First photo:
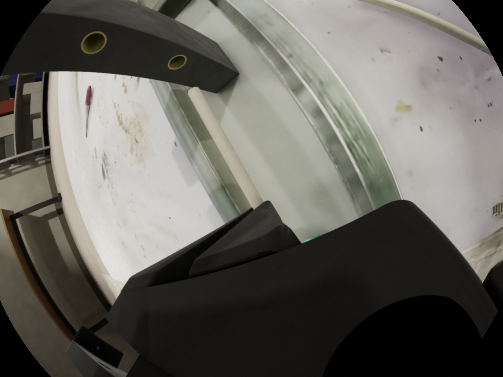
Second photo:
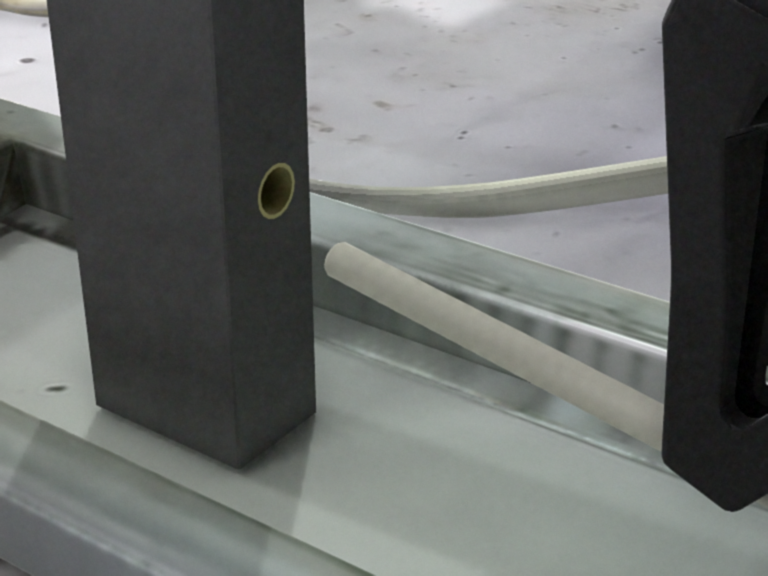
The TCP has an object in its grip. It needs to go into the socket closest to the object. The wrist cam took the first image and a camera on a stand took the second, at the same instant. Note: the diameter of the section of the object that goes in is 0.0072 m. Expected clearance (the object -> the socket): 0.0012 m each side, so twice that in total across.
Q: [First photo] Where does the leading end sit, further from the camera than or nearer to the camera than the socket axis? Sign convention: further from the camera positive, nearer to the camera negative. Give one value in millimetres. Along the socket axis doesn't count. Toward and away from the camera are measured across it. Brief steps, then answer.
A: The first photo: leading end at (192, 90), socket at (177, 62)
The second photo: leading end at (335, 258), socket at (276, 190)
Let g be the gap along the axis, d the offset away from the first photo's camera, and s the offset to the right in the first photo
s ≈ 0.0 mm
In the first photo it looks 18.9 mm out along the axis: 0.73 g + 0.68 d = 18.9
In the second photo it looks 8.8 mm across the axis (down is positive): 1.0 d - 0.03 s = 8.8
Solving: g = 17.7 mm, d = 8.8 mm
Answer: 8.8
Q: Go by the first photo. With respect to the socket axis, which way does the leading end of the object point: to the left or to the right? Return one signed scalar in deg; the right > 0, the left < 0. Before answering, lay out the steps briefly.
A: Leading end at (192, 90)
50 mm back along its center line: (235, 166)
If it were straight, that would be at (235, 165)
The difference has a component of 0.0 px to the right
At about 1.94 px/mm, that's 0.0 / 1.94 = 0.0 mm
Its rear end leans asin(0.0 / 50) = 0° that way
Answer: 0
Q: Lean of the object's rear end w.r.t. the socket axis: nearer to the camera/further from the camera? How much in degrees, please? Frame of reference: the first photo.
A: Further, 8 degrees
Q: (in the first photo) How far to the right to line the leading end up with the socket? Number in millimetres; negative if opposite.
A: 0.0
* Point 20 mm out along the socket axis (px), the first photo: (190, 85)
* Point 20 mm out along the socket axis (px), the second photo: (358, 216)
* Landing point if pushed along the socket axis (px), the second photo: (264, 234)
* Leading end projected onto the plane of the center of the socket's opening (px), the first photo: (181, 70)
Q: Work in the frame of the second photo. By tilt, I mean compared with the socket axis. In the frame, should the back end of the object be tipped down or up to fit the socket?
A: up
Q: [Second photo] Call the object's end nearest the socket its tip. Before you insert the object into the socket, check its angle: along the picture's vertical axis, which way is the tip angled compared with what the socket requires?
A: Up
